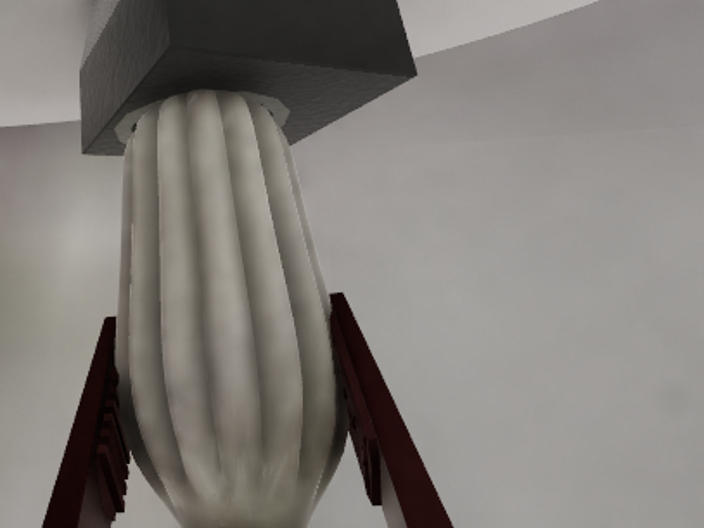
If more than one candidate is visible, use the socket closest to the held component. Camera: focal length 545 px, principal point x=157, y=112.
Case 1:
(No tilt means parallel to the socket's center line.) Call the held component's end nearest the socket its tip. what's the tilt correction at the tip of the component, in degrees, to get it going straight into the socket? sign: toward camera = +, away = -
+19°

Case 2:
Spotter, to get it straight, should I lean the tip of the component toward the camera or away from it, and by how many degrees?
Toward the camera, 19°

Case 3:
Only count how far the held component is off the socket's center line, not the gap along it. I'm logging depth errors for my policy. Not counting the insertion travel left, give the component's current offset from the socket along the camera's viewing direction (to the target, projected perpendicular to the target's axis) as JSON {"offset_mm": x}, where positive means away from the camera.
{"offset_mm": -24.4}

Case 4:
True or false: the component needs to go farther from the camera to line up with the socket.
True
